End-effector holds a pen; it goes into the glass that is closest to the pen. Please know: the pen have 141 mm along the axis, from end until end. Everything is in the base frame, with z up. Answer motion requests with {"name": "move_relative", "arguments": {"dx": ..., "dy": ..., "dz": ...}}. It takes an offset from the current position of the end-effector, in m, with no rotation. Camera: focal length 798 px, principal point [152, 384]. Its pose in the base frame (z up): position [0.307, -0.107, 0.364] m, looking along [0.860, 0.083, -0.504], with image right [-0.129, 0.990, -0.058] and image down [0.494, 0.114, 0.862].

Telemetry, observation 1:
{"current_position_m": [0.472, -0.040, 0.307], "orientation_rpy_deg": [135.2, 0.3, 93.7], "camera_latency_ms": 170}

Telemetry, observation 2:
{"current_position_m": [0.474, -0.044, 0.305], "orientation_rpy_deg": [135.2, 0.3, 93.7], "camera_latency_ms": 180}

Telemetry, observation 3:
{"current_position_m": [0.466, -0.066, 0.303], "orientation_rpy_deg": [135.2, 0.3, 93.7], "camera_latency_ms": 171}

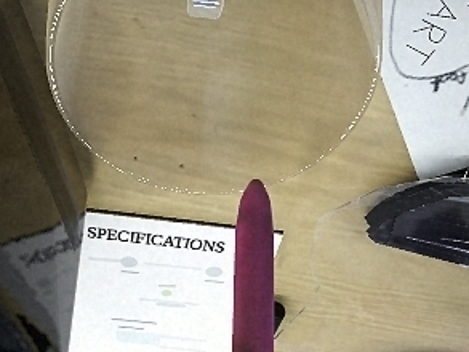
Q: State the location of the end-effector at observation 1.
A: [0.472, -0.040, 0.307]
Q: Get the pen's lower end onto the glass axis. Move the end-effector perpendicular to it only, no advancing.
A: {"name": "move_relative", "arguments": {"dx": -0.027, "dy": -0.018, "dz": 0.000}}
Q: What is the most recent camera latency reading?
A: 171 ms
